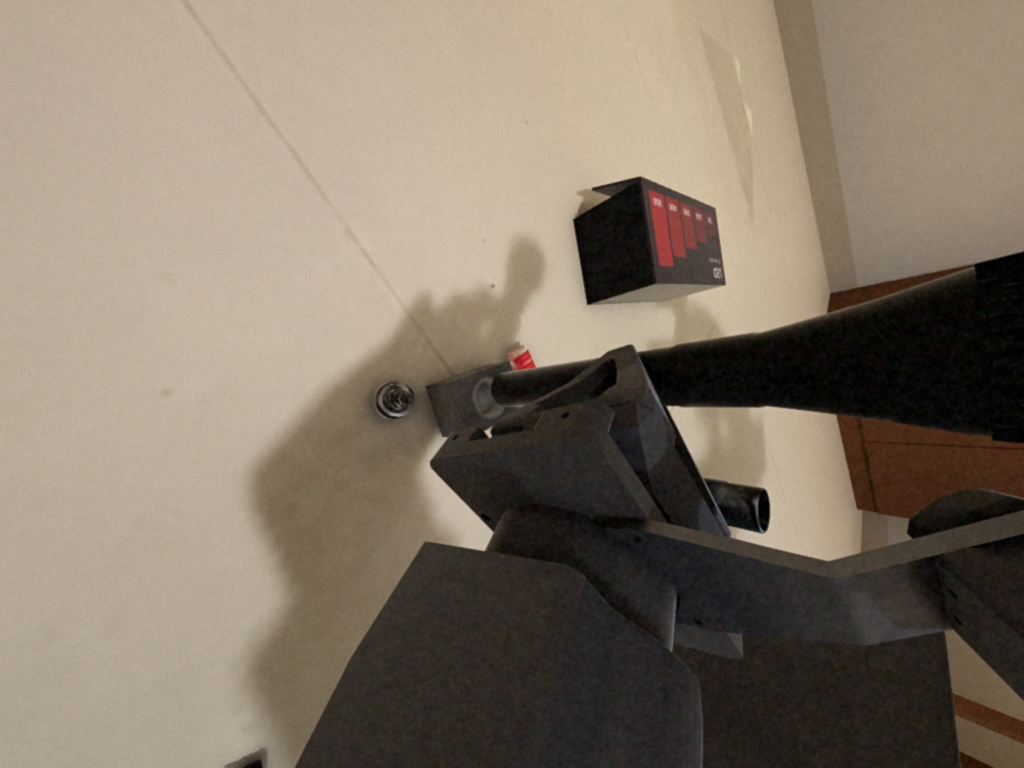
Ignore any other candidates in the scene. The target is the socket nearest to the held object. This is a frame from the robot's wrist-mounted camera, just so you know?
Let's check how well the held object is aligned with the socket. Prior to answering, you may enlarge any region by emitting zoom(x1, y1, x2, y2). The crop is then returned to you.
zoom(430, 310, 580, 460)
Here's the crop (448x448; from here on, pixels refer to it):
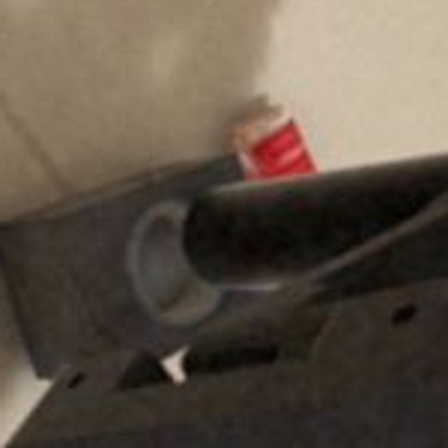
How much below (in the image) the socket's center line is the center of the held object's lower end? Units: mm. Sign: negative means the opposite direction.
-6
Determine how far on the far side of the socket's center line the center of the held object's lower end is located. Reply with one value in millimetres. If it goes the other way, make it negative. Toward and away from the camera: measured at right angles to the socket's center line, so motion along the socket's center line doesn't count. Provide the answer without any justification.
12
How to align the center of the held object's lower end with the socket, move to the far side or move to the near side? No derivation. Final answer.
Near side
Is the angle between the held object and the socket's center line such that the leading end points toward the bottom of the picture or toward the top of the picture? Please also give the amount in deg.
Up, 0.2 degrees
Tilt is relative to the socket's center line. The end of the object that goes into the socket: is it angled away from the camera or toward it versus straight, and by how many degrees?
Away from the camera, 3.8°
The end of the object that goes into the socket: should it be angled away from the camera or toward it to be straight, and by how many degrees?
Toward the camera, 3.8°
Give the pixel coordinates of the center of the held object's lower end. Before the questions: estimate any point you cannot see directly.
(224,237)
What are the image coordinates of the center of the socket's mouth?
(179,262)
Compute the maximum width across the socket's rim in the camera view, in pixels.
112 px
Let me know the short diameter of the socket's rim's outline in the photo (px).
91 px
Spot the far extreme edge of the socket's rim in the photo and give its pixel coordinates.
(224,259)
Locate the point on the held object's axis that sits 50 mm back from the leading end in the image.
(346,227)
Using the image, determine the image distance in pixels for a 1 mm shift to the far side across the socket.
3.1
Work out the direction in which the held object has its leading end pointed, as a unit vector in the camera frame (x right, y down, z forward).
[-0.58, 0.06, 0.81]
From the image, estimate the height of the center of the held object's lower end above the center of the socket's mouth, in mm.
4 mm
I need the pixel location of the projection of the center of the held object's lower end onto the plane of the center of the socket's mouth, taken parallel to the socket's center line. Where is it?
(215,238)
